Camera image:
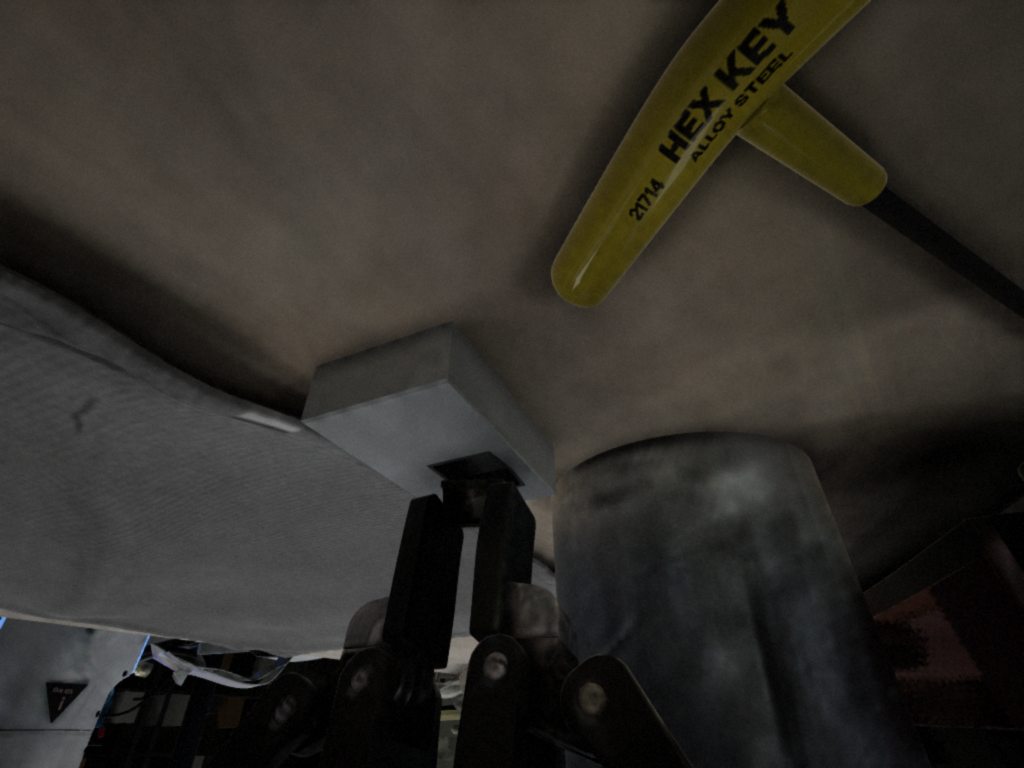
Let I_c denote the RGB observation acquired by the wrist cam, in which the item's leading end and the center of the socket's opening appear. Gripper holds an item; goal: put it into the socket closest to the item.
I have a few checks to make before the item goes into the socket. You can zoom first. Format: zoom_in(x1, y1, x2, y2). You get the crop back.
zoom_in(390, 420, 580, 610)
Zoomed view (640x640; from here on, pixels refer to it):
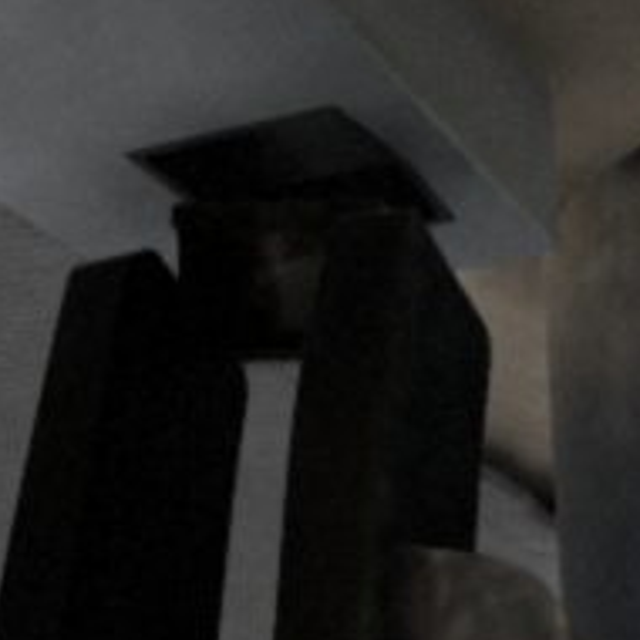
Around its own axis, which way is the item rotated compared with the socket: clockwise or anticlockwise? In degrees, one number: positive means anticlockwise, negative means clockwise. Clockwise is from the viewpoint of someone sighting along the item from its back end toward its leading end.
-19
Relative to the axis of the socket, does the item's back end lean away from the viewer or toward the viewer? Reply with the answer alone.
away
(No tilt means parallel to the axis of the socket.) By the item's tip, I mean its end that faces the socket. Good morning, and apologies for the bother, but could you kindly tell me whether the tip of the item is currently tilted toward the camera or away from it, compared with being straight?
Toward
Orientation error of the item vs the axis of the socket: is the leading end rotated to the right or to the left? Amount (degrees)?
0 degrees
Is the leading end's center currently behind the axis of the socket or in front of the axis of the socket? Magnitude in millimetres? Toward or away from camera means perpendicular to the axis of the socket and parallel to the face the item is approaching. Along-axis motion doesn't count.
in front, 3.5 mm
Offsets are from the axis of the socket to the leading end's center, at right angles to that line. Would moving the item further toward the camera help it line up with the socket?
No
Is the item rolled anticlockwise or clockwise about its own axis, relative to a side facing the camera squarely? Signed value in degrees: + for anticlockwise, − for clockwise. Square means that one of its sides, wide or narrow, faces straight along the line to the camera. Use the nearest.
9
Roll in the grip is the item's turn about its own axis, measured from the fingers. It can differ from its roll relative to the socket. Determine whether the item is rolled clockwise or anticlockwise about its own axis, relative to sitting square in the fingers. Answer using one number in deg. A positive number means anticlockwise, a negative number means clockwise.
-15
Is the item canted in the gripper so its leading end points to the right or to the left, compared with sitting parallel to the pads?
right
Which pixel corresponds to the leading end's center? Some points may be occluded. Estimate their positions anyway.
[301, 234]
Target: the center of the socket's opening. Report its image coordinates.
[301, 188]
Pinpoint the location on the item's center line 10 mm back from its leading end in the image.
[297, 356]
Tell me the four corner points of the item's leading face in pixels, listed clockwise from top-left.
[170, 201], [393, 197], [416, 263], [221, 266]
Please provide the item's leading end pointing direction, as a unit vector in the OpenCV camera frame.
[0.01, -0.89, 0.45]
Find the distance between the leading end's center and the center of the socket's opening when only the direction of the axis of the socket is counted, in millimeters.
5.9 mm
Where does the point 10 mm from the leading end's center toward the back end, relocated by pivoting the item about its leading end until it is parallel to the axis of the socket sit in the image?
[297, 351]
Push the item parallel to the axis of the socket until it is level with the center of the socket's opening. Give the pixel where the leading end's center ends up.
[303, 170]
